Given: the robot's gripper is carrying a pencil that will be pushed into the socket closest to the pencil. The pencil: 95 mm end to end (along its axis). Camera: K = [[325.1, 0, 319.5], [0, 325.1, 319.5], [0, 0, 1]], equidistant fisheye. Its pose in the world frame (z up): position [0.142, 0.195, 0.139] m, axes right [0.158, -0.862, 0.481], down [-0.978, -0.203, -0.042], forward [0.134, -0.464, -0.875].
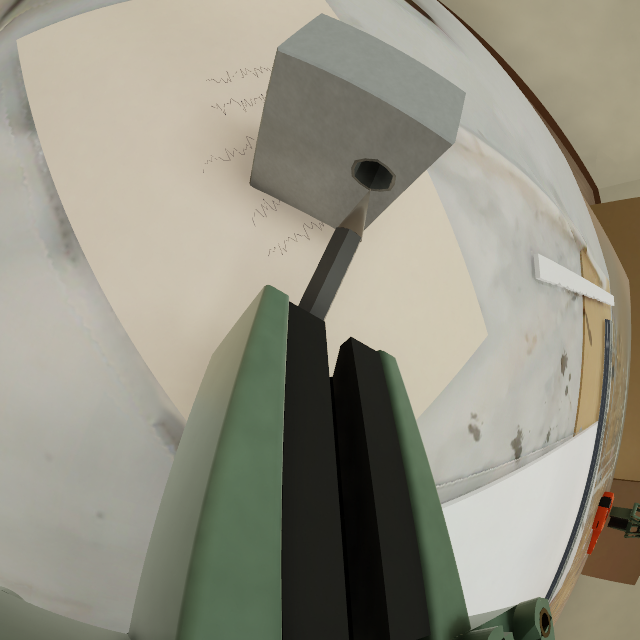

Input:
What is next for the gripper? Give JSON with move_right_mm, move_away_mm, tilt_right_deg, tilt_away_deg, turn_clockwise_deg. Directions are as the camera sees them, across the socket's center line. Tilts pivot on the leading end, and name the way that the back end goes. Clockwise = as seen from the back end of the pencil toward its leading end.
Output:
{"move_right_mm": -0.8, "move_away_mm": -1.6, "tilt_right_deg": 1, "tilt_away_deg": -4, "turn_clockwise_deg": 0}
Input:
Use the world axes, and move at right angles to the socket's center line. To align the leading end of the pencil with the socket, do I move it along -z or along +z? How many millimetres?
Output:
+z, 1 mm
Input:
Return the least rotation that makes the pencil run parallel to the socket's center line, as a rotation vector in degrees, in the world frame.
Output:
[1, 4, -1]
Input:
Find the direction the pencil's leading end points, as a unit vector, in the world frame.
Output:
[0.96, -0.26, 0.08]
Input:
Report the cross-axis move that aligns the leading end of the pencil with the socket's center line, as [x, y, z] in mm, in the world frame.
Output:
[0.4, 1.4, 1.2]
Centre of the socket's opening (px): (373, 175)
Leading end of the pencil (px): (370, 188)
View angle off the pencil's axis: 55°
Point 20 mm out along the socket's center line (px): (345, 236)
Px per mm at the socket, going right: 4.0
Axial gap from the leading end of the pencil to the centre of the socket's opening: 3 mm
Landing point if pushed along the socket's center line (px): (374, 180)
